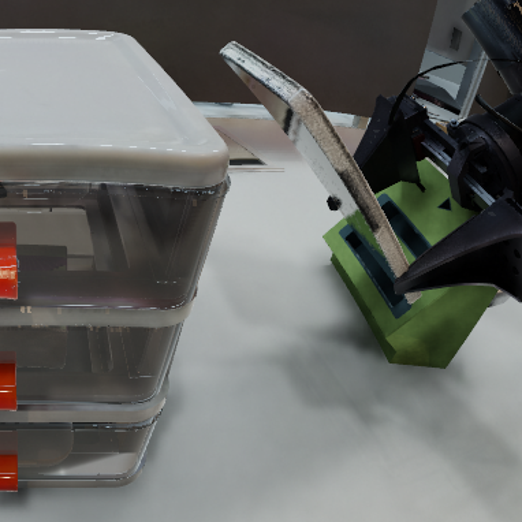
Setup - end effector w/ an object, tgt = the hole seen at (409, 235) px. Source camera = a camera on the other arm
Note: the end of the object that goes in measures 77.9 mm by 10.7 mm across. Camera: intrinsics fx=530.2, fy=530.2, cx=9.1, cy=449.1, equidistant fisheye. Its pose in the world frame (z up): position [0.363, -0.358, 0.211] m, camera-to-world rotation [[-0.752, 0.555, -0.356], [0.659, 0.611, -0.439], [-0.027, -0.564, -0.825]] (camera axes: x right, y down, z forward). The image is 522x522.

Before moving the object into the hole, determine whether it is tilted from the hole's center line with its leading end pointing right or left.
left

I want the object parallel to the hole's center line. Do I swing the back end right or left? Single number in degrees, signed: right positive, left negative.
-7

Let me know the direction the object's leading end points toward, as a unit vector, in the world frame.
[-0.64, 0.44, -0.63]

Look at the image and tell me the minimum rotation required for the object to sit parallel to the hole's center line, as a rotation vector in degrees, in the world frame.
[7, 3, -5]

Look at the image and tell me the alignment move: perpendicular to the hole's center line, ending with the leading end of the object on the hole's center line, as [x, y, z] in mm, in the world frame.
[-27.2, -9.2, 21.2]

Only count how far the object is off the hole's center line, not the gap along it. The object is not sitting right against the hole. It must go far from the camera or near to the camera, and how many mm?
Far from the camera, by 25.6 mm.

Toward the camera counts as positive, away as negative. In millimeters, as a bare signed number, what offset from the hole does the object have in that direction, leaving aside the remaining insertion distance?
25.6

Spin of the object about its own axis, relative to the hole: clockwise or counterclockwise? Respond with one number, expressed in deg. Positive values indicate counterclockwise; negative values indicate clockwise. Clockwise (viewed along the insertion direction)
2

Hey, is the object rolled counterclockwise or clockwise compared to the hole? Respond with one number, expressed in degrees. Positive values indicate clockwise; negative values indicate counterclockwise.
-2

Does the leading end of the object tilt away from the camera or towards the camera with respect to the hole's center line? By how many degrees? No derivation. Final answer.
away, 6°
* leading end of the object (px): (386, 261)
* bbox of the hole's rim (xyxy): [377, 199, 445, 277]
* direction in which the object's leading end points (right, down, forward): [0.79, 0.27, 0.55]
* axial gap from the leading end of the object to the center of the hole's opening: 21.8 mm
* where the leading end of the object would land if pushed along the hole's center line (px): (400, 279)
